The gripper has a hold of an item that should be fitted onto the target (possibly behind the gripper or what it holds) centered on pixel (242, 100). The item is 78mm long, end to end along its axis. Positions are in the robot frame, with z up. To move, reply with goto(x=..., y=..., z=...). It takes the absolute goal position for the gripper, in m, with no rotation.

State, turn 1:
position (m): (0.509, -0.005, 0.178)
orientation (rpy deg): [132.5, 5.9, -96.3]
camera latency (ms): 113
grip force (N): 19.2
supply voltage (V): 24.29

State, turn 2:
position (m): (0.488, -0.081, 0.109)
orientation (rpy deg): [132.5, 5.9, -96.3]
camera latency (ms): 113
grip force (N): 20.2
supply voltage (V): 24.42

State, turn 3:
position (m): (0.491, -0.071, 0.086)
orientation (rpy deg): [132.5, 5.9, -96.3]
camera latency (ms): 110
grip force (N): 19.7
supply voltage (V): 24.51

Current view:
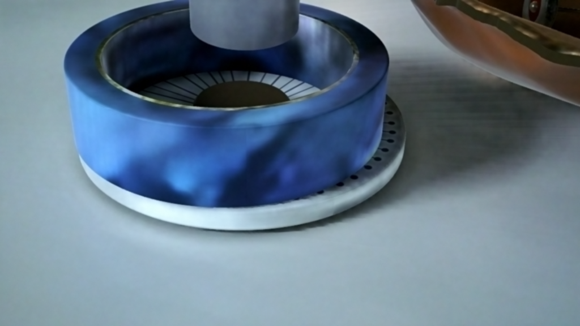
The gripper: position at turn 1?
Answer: (0.509, -0.005, 0.178)
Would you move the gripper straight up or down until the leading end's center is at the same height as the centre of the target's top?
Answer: goto(x=0.491, y=-0.071, z=0.063)
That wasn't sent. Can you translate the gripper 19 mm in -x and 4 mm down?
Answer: goto(x=0.472, y=-0.071, z=0.082)
